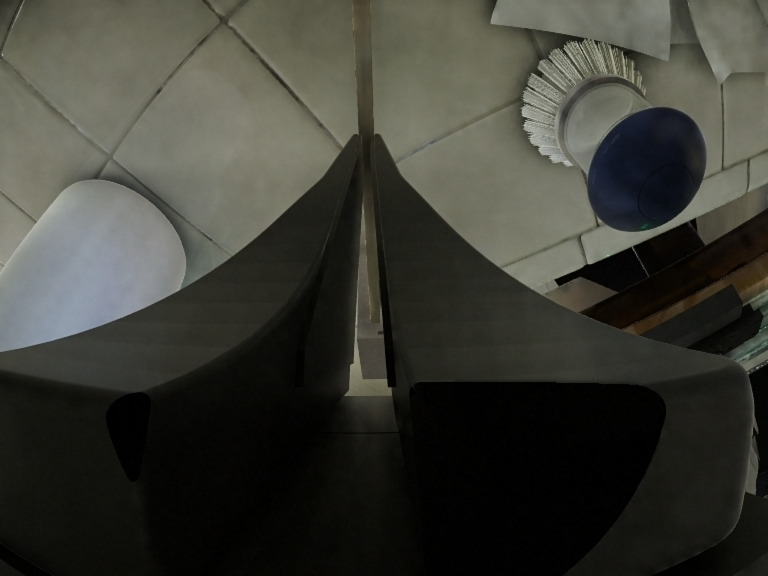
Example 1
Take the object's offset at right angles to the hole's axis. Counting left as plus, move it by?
-3.6 mm

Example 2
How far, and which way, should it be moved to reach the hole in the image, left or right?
3.6 mm right

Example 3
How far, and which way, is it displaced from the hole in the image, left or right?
3.6 mm left

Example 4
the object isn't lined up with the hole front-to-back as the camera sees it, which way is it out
back, away from the camera
